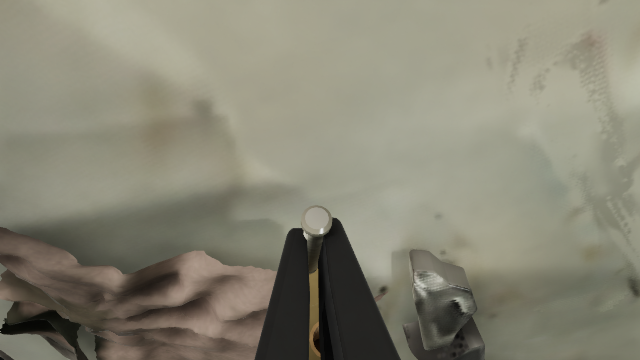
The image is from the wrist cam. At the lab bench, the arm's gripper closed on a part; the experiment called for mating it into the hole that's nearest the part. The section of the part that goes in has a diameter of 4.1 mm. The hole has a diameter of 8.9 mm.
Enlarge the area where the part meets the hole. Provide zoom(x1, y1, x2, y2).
zoom(180, 90, 450, 360)
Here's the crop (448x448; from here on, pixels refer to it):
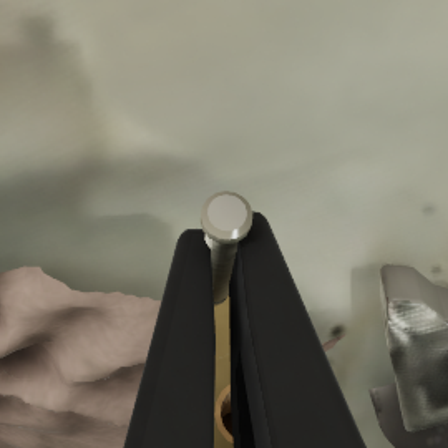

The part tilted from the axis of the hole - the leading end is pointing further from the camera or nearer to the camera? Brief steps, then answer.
If it were straight, the part would be seen about 22° from end-on
It's seen about 17° from end-on
Its back end leans 22 - 17 = 5° nearer to the camera, so its leading end points further from the camera
Final answer: Further

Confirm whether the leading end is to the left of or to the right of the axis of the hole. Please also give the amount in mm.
9.5 mm left

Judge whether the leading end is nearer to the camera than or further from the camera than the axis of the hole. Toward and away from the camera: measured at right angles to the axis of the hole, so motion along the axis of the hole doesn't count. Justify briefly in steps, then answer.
Leading end at (214, 293), hole at (248, 412)
Gap along the axis ≈ 24.3 mm
Pushed straight in, it lands at (205, 348)
Its miss has a component of 50.2 px further from the camera
Scale that way ≈ 6.04 px/mm
Offset = 50.2 / 6.04 = 8.3 mm
Final answer: Further
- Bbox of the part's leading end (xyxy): [199, 279, 228, 307]
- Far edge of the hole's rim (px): (254, 385)
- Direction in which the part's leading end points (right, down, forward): [-0.07, 0.47, 0.88]
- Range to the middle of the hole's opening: 12.4 cm
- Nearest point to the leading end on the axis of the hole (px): (266, 368)
